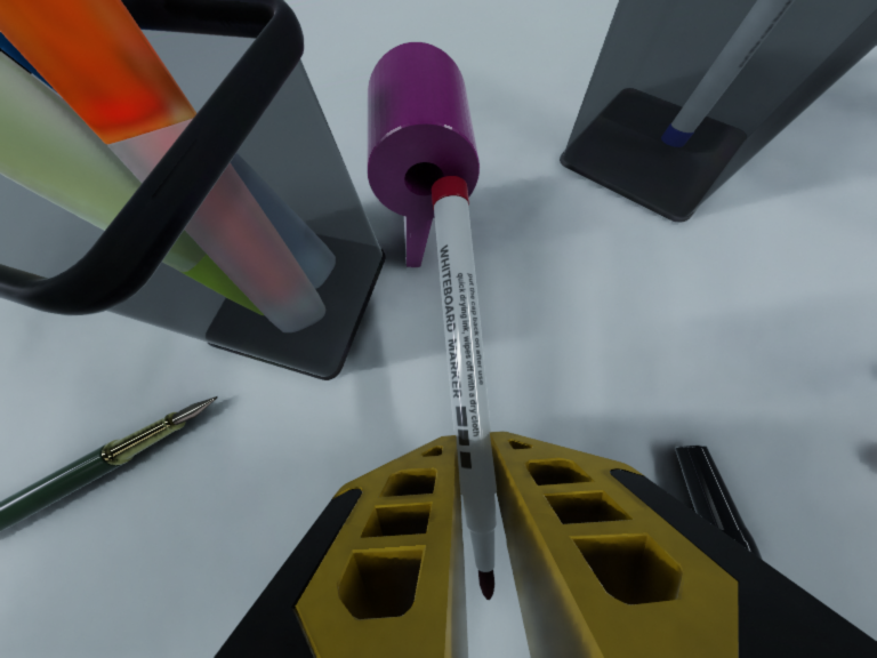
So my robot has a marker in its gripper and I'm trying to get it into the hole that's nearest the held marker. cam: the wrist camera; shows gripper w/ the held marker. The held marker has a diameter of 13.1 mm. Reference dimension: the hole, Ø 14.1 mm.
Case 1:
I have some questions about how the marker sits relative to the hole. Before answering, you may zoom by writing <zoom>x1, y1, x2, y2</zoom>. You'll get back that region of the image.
<zoom>330, 110, 560, 340</zoom>
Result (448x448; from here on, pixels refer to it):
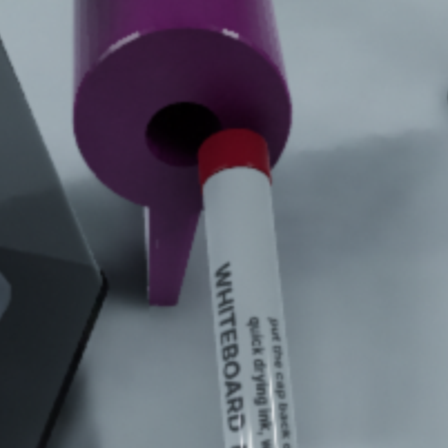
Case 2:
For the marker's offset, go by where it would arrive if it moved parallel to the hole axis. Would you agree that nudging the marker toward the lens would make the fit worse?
No
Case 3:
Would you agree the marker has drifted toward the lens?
No
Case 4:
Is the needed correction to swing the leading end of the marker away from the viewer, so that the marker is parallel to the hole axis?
Yes
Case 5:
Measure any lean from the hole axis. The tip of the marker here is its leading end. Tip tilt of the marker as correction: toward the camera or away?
As correction, the tip should be tilted 11° away from the camera.
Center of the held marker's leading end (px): (232, 151)
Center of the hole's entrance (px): (184, 136)
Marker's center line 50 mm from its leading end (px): (257, 415)
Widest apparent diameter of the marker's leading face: 71 px
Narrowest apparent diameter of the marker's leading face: 45 px
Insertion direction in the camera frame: [-0.09, -0.94, 0.33]
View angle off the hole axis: 42 degrees
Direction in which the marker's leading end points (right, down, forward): [-0.08, -0.98, 0.15]
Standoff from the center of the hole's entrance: 1.9 mm
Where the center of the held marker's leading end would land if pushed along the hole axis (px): (231, 143)
